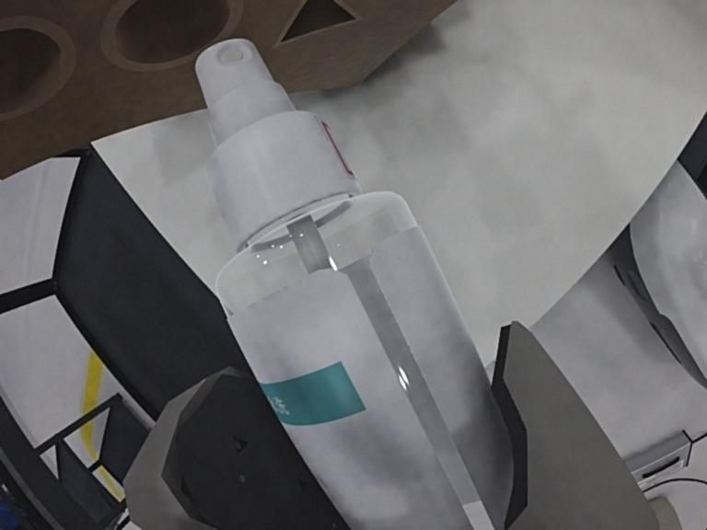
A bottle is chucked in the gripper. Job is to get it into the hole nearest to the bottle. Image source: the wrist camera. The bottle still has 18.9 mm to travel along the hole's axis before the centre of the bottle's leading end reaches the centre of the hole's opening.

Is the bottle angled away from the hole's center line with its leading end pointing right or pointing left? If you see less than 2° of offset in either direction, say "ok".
Left
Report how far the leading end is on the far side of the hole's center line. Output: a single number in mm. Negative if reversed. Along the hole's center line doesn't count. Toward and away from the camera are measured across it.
-3.8
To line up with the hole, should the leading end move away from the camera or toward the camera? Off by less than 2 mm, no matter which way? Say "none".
Away
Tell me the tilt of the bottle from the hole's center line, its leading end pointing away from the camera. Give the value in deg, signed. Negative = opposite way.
8
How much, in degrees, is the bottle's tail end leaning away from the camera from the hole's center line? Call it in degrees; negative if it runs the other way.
-8
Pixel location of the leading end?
(224, 57)
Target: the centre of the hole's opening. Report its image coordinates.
(172, 26)
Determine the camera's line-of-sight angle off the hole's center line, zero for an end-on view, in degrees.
49°
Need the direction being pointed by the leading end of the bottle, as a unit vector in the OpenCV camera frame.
[-0.44, -0.90, 0.02]
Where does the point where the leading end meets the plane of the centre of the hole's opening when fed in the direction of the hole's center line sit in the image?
(207, 5)
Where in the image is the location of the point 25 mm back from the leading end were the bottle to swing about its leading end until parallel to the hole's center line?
(256, 148)
